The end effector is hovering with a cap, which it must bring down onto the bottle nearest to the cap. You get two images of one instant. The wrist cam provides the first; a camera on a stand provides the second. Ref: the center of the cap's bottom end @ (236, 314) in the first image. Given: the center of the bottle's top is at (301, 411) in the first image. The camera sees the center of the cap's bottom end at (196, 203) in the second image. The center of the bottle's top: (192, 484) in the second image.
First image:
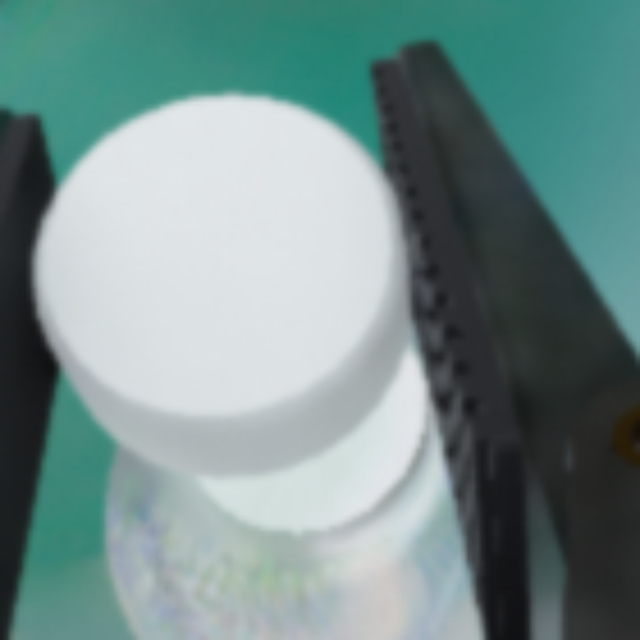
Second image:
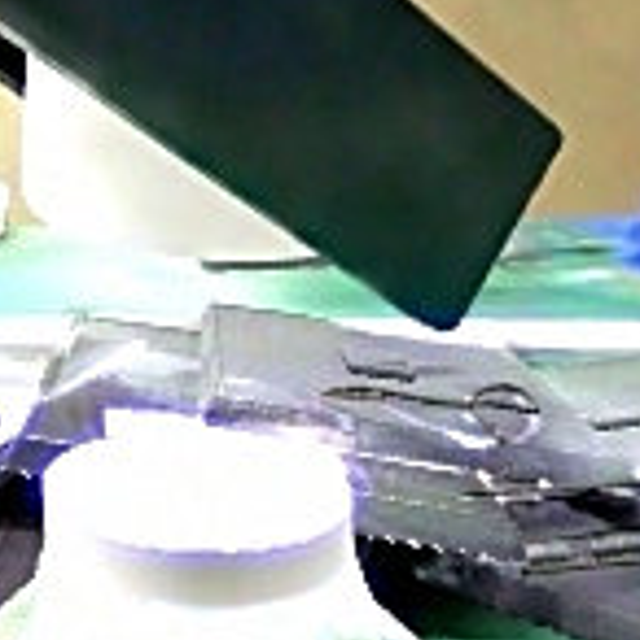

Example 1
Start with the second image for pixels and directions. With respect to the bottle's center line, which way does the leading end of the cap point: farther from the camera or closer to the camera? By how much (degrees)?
farther, 7°
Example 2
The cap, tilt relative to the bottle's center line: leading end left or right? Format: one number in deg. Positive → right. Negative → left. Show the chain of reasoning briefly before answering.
Leading end at (196, 203)
10 mm back along its center line: (197, 108)
If it were straight, that would be at (189, 106)
The difference has a component of 7.6 px right
At about 9.96 px/mm, that's 7.6 / 9.96 = 0.8 mm
Its top leans asin(0.8 / 10) = 5° that way, so its leading end points left
Answer: -5
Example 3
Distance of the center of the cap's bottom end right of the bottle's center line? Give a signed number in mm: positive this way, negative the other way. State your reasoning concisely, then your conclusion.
Leading end at (196, 203), bottle at (192, 484)
Gap along the axis ≈ 28.0 mm
Pushed straight on, it lands at (217, 478)
Its miss has a component of 25.1 px right
Scale that way ≈ 10.17 px/mm
Offset = 25.1 / 10.17 = 2.5 mm
Answer: 2.5
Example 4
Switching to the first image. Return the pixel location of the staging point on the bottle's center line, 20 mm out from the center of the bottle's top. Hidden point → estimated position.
(261, 364)
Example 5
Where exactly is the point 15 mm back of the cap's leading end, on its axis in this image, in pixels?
(217, 257)
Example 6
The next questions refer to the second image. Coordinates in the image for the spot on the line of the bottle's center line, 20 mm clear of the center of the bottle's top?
(178, 285)
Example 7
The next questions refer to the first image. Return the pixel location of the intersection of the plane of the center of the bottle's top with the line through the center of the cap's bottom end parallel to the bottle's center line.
(295, 388)
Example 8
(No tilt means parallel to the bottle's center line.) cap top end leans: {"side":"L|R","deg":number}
{"side":"R","deg":8}
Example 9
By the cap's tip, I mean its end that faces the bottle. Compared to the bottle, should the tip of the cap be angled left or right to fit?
Right.
